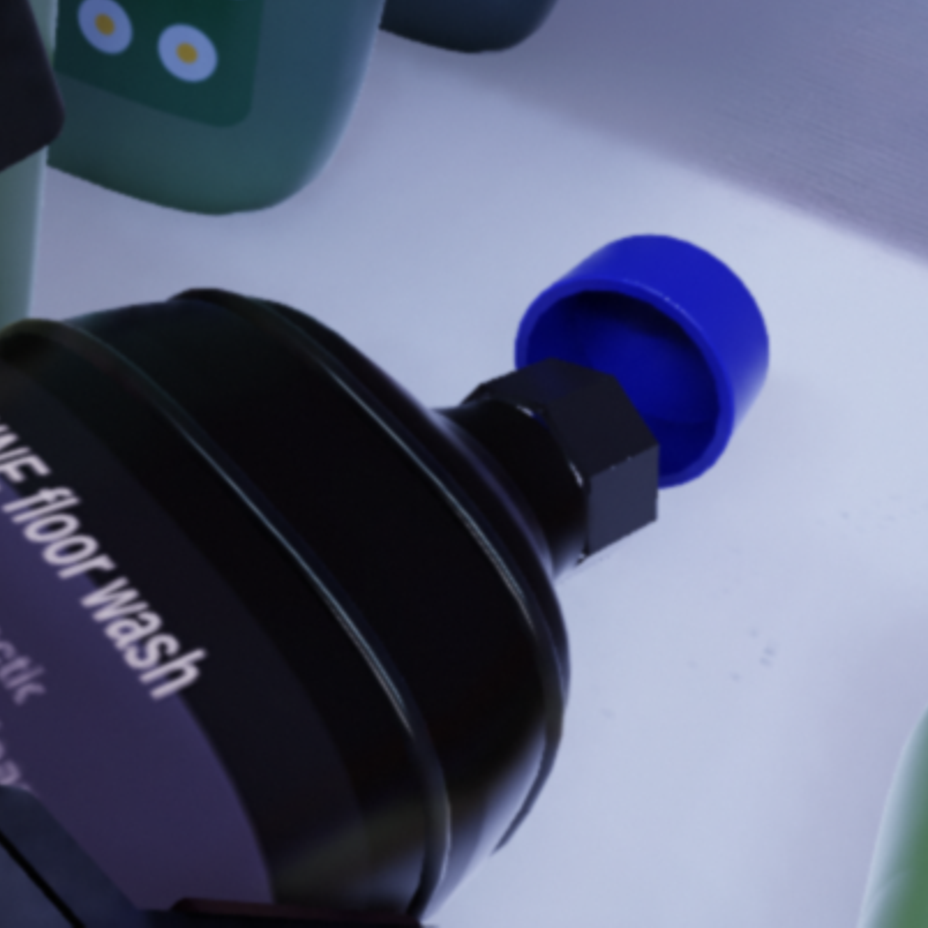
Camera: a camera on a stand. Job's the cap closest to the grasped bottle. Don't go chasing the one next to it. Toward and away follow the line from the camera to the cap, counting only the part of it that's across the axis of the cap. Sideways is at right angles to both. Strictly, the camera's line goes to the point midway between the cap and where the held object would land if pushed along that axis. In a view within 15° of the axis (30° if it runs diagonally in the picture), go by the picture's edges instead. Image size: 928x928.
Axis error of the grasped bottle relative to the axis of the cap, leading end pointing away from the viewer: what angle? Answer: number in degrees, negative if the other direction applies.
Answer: 0
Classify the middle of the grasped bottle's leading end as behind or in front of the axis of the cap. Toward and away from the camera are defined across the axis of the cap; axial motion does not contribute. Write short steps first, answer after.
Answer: Leading end at (581,456), cap at (620,386)
Gap along the axis ≈ 9.5 mm
Pushed straight in, it lands at (613,420)
Its miss has a component of 29.6 px away from the viewer
Scale that way ≈ 5.64 px/mm
Offset = 29.6 / 5.64 = 5.2 mm
Answer: behind
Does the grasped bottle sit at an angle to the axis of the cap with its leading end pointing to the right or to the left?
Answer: right
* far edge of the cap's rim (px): (567,445)
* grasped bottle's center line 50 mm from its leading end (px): (277,595)
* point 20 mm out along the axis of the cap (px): (549,463)
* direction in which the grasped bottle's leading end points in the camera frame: [0.59, -0.26, 0.77]
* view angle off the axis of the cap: 40°
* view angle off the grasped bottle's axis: 45°
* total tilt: 17°
